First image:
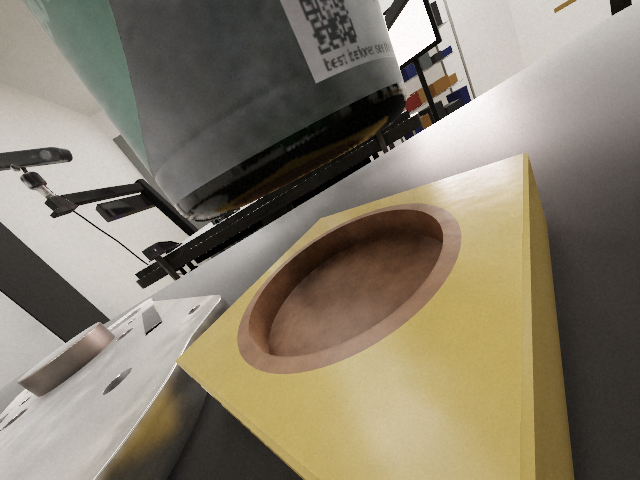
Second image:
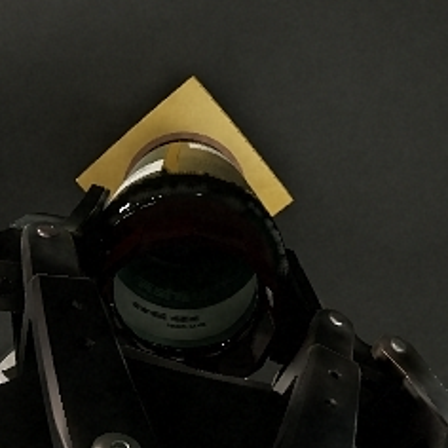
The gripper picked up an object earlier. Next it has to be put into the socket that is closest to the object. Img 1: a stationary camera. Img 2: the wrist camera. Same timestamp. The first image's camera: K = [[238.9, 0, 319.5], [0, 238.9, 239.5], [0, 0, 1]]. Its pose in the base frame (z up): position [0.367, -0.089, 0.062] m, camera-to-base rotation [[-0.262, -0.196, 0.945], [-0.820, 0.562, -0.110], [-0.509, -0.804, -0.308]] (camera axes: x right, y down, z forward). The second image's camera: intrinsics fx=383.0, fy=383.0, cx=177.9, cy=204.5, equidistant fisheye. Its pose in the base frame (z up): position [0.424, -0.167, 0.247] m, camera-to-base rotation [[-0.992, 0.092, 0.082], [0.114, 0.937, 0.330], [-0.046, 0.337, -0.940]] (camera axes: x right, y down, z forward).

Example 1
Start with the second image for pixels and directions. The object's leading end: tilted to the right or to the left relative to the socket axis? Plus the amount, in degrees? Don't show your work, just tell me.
left, 1.4°
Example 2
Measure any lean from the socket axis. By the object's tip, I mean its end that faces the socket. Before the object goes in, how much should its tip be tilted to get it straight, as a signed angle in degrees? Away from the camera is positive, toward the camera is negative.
-4.0°
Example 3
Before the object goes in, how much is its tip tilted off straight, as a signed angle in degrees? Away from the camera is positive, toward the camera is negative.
+4.0°
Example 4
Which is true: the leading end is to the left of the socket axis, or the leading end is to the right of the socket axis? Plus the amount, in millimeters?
right, 0.9 mm
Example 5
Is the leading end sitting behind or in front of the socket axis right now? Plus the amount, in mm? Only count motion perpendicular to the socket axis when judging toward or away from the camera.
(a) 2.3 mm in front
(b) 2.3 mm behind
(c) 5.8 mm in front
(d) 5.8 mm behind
c
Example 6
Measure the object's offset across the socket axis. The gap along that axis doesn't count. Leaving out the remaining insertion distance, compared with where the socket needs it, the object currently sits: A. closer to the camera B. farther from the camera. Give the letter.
A
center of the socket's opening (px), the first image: [334, 265]
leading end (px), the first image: [298, 170]
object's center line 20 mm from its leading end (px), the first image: [260, 97]
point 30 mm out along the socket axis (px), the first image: [284, 186]
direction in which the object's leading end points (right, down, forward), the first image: [0.45, 0.83, 0.34]
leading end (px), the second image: [185, 202]
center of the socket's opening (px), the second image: [184, 193]
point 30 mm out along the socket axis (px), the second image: [182, 211]
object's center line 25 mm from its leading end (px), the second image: [185, 216]
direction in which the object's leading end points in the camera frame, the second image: [0.02, -0.27, 0.96]
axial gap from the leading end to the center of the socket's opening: 31.8 mm
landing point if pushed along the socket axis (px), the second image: [186, 184]
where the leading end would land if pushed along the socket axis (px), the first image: [350, 257]
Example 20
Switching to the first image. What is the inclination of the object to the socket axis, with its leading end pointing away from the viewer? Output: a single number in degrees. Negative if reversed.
1.6
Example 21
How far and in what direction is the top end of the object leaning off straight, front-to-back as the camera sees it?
1.6° toward the camera
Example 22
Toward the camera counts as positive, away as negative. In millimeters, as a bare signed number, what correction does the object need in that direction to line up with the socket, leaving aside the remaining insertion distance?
-1.2
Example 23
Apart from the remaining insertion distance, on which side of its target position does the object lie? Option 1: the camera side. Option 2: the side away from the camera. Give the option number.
1
